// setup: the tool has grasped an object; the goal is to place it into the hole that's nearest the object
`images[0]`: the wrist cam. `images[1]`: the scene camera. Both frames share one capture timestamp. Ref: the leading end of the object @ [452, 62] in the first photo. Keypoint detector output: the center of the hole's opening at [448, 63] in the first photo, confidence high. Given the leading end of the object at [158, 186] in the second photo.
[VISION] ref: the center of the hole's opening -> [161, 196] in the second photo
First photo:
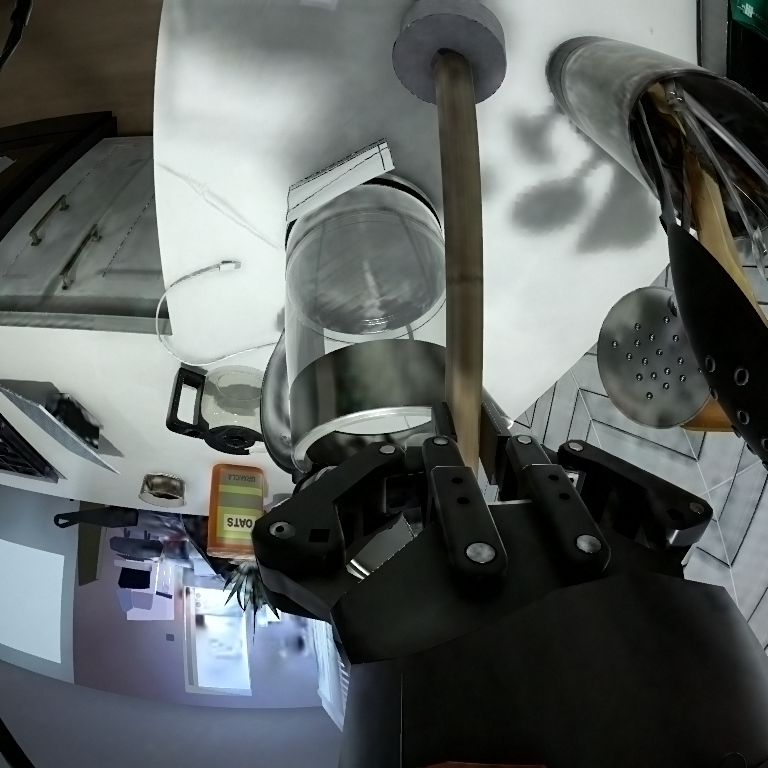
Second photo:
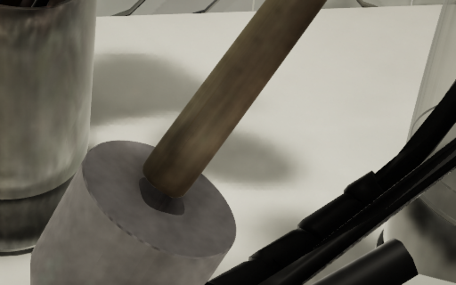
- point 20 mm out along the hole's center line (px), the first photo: [445, 75]
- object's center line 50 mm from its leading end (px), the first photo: [457, 122]
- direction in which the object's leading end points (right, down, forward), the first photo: [0.03, -1.00, -0.02]
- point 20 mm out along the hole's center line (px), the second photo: [185, 158]
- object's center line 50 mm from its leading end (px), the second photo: [234, 84]
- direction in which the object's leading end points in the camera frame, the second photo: [-0.59, 0.79, 0.12]
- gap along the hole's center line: 3.3 mm
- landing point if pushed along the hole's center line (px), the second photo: [154, 192]
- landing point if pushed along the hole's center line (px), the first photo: [452, 60]
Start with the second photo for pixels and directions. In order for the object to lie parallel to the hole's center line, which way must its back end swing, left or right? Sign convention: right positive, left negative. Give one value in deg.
-5
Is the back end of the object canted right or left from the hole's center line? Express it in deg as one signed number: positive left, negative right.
-5
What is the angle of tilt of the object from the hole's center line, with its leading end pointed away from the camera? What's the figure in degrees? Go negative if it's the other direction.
-20
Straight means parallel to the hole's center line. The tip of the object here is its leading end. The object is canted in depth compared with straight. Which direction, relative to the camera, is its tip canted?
Toward the camera
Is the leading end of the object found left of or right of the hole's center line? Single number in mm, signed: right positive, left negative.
-3.1
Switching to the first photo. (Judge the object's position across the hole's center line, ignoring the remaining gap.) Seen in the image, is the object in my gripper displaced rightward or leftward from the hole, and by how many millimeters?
Rightward, 1.9 mm
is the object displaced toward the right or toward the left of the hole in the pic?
toward the right
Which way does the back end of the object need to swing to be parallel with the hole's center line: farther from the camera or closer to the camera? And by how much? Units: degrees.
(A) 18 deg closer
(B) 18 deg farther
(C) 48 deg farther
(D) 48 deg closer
A
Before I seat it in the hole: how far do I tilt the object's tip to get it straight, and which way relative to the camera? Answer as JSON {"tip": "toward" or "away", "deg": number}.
{"tip": "away", "deg": 18}
